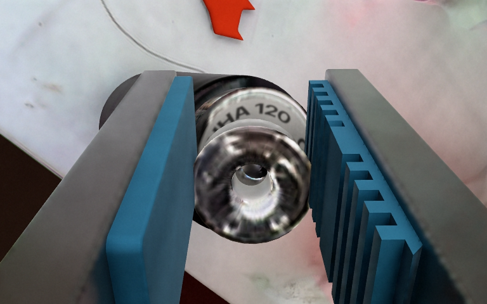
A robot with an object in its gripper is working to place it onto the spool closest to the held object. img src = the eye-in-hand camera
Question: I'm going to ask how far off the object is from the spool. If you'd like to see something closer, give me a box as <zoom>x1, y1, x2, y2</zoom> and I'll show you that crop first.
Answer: <zoom>60, 4, 360, 304</zoom>
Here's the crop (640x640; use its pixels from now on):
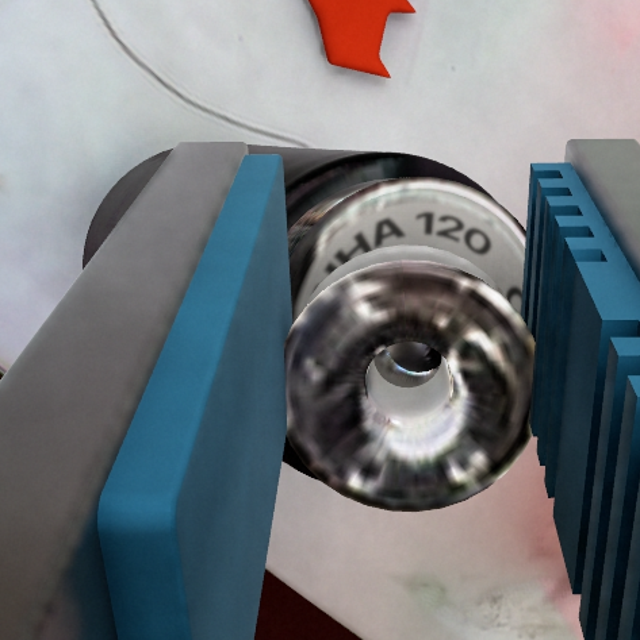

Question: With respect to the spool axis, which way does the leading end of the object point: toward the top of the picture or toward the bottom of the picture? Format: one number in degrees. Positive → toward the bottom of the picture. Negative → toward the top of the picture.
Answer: -16

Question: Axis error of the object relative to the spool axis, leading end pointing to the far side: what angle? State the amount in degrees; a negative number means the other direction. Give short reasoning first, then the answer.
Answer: Leading end at x=407, y=355
10 mm back along its center line: x=409, y=392
If it were straight, that would be at x=455, y=373
The difference has a component of 32.4 px to the near side
At about 10.85 px/mm, that's 32.4 / 10.85 = 3.0 mm
Its tail end leans asin(3.0 / 10) = 17° that way, so its leading end points to the far side
Answer: 17

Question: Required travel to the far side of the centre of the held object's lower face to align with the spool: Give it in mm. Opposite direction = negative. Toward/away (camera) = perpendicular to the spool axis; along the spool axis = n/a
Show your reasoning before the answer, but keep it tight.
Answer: Leading end at x=407, y=355, spool at x=421, y=334
Gap along the axis ≈ 7.8 mm
Pushed straight on, it lands at x=376, y=343
Its miss has a component of 39.1 px to the near side
Scale that way ≈ 9.06 px/mm
Offset = 39.1 / 9.06 = 4.3 mm
Answer: 4.3

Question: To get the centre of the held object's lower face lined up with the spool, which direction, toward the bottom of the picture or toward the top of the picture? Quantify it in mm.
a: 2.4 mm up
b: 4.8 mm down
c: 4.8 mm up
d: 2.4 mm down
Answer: a

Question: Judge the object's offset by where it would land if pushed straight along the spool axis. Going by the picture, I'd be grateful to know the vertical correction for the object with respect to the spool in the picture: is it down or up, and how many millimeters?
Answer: Up, 2.4 mm
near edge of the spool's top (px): x=278, y=283
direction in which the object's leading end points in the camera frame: [0.00, -0.27, 0.96]
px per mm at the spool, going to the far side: 8.9
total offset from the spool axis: 4.9 mm
